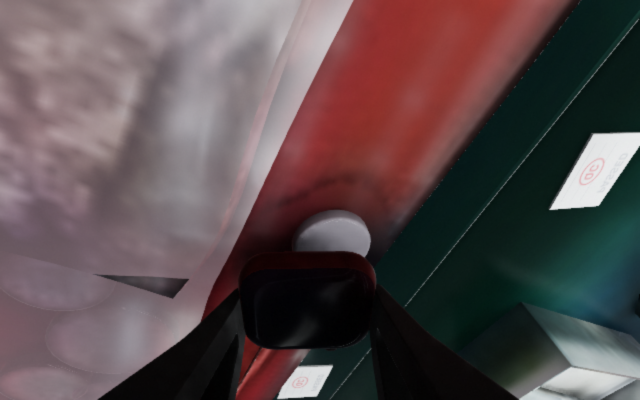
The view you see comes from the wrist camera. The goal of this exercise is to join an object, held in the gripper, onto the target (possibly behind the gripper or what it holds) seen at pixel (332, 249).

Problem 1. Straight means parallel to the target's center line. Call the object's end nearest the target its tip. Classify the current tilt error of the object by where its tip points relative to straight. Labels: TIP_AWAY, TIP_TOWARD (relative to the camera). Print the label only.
TIP_AWAY

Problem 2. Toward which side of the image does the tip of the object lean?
Right

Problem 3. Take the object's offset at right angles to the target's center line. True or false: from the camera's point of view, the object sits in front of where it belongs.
False

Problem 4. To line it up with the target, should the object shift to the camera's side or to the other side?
the camera's side

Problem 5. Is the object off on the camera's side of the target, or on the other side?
the other side

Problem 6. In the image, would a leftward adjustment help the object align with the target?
No

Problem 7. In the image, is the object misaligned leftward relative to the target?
Yes

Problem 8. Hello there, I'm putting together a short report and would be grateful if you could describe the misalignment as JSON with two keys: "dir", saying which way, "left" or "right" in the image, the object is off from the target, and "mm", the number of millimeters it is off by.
{"dir": "left", "mm": 12.2}
